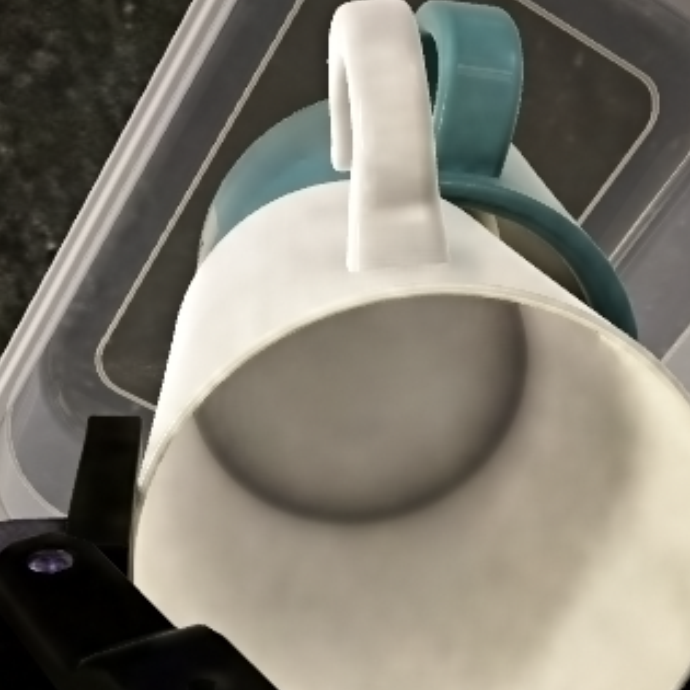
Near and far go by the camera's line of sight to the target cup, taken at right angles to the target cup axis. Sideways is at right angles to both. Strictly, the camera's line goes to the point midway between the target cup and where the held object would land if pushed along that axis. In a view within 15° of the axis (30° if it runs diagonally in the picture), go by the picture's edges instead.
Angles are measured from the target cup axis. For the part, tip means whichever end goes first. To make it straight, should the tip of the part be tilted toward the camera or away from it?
The tip should be tilted 4° toward the camera.
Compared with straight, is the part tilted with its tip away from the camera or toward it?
It's tilted with its tip away from the camera.
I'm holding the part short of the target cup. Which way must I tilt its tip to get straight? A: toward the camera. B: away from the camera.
A
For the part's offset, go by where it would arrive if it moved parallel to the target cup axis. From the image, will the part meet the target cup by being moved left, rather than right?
No
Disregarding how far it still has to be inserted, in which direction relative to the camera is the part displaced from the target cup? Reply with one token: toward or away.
toward
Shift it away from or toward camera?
Away
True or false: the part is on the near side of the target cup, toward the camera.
True
